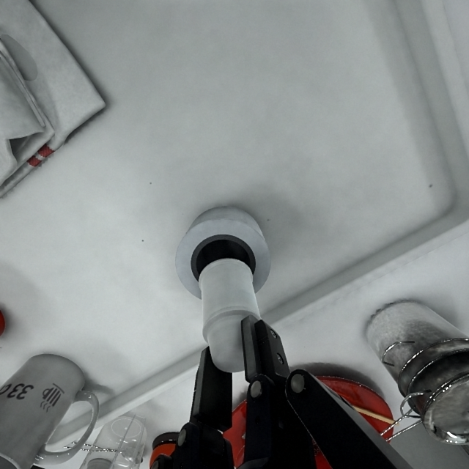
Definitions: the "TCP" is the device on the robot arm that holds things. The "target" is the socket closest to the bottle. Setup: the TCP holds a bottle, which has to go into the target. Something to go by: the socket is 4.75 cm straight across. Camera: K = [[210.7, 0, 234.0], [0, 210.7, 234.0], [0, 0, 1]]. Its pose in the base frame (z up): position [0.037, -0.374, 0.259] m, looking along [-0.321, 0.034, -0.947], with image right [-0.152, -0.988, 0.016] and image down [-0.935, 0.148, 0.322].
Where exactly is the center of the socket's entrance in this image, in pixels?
(223,264)
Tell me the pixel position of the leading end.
(226,279)
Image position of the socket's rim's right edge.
(250,266)
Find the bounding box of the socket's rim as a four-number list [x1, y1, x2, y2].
[196, 239, 250, 288]
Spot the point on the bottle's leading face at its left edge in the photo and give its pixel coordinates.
(198,280)
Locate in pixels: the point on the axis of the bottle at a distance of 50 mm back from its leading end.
(233,331)
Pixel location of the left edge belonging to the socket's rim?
(195,263)
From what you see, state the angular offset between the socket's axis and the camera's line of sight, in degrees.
27°
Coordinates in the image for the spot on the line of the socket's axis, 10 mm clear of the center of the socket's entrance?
(222,270)
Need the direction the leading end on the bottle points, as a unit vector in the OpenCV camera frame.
[-0.13, -0.49, 0.86]
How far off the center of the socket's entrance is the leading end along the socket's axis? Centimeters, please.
0.8 cm
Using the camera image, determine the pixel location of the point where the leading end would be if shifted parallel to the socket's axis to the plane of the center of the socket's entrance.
(226,275)
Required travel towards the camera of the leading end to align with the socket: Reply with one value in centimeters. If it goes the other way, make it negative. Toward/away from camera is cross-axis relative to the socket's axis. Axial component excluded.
+1.0
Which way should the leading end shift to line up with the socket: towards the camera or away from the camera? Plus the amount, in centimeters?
Towards, 1.0 cm
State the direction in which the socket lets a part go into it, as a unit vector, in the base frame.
[0.00, 0.00, -1.00]
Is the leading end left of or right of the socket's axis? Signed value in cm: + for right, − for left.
+0.3
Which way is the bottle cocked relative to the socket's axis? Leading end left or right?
Left
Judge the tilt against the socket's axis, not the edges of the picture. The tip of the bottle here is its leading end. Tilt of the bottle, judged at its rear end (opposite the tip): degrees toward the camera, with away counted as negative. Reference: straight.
-10°
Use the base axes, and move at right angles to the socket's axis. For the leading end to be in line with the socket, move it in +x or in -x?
+x
